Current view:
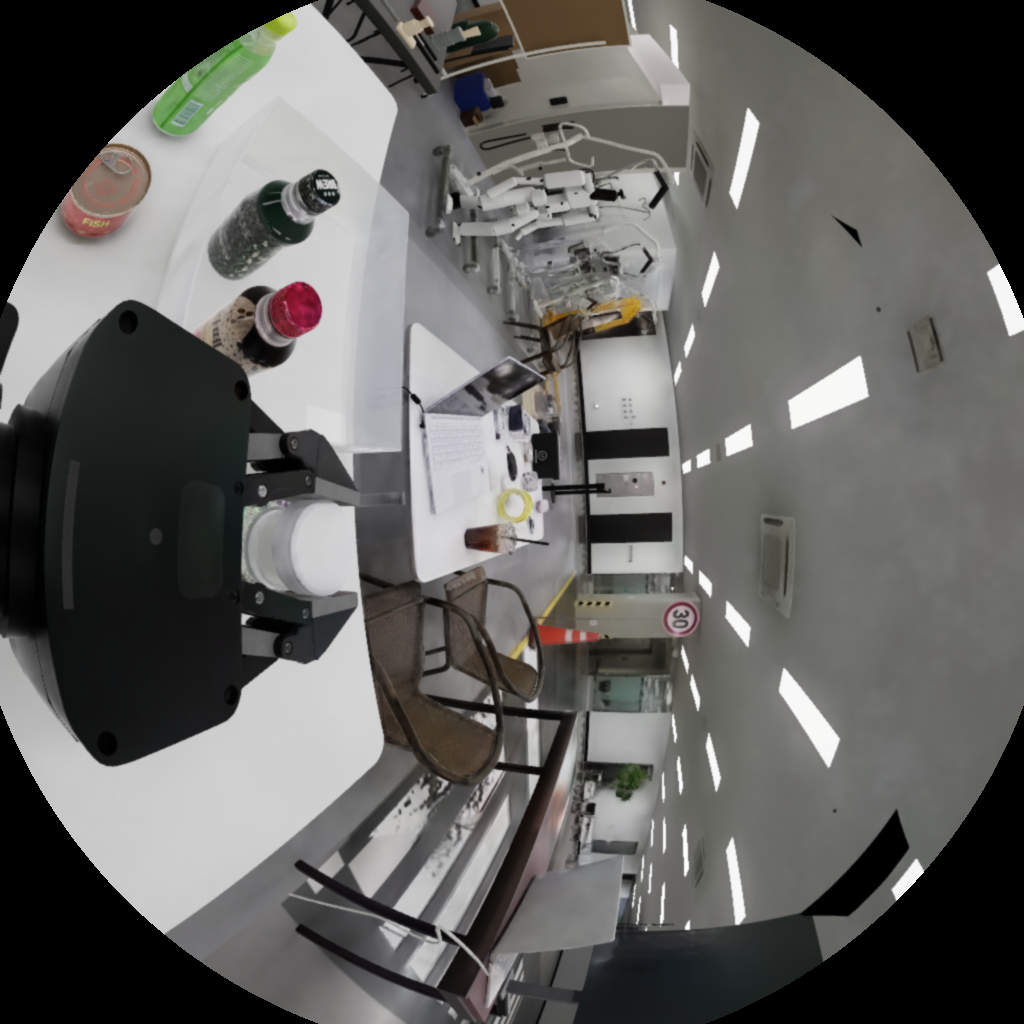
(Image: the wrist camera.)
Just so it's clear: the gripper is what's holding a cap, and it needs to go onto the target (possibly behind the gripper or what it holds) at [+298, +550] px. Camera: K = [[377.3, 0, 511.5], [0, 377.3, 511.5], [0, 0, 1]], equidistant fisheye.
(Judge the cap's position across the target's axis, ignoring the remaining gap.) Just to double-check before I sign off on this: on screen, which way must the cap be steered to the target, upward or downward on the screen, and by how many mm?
Downward, 2 mm
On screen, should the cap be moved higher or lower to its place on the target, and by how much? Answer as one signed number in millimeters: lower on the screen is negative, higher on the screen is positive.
-2 mm
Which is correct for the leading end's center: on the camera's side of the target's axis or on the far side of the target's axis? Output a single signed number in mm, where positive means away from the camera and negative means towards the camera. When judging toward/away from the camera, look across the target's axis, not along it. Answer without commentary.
-11
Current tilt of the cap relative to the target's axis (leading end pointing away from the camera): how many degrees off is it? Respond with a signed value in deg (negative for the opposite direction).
-1
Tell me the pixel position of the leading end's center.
x=307, y=547
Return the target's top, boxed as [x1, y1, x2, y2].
[269, 512, 324, 588]
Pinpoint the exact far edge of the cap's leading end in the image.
x=338, y=548
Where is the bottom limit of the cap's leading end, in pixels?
x=307, y=594
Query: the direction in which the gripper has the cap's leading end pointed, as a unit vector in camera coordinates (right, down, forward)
[-0.96, 0.03, 0.28]
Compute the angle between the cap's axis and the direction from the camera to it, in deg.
43°
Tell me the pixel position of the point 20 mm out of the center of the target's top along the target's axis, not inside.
x=327, y=552
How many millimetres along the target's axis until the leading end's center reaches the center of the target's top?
18 mm
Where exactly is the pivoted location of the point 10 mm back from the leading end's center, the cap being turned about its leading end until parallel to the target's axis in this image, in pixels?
x=323, y=547
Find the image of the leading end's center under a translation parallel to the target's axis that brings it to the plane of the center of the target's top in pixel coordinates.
x=281, y=546
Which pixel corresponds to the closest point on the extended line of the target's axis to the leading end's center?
x=324, y=551
